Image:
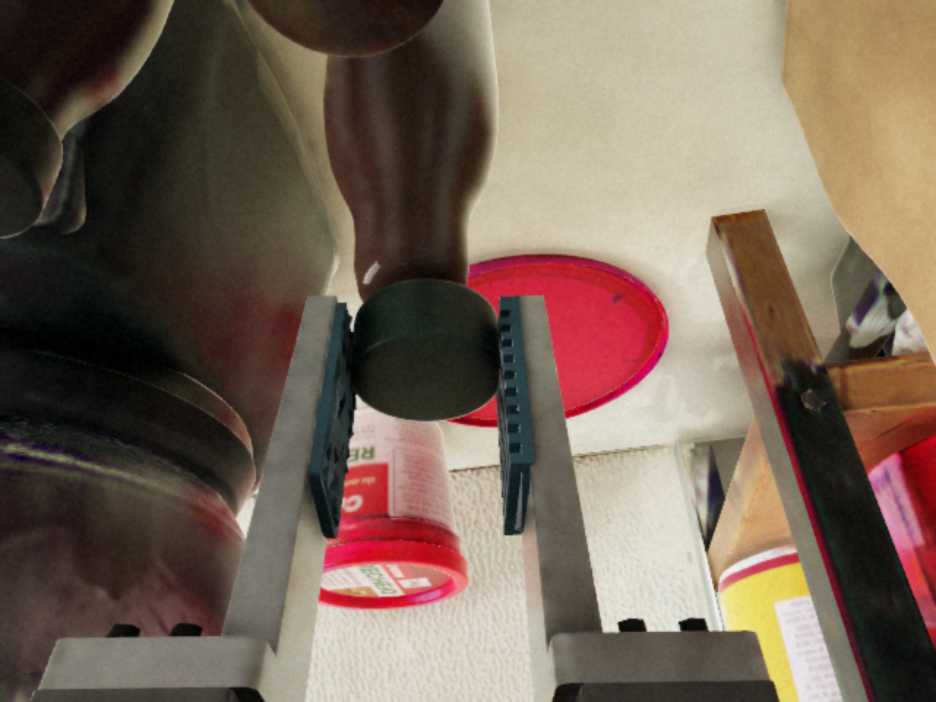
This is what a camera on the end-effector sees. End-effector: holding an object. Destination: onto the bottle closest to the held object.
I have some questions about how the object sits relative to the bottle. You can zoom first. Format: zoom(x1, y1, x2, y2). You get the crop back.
zoom(260, 200, 510, 450)
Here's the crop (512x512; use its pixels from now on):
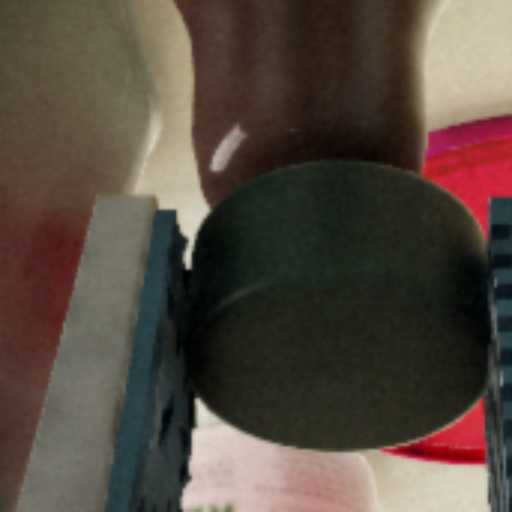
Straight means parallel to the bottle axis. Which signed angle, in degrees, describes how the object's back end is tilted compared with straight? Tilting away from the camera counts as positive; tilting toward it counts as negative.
-4.5°
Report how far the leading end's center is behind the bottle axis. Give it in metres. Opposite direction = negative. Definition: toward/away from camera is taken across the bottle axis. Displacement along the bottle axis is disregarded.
-0.0035
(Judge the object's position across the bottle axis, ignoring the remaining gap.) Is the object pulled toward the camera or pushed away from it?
pulled
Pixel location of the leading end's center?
[340, 259]
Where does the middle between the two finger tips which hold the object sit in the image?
[343, 282]
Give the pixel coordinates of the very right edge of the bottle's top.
[405, 200]
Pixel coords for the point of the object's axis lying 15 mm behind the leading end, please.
[341, 374]
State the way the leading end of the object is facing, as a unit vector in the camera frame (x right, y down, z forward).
[-0.04, -0.79, 0.61]
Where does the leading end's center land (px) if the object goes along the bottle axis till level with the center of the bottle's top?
[339, 181]
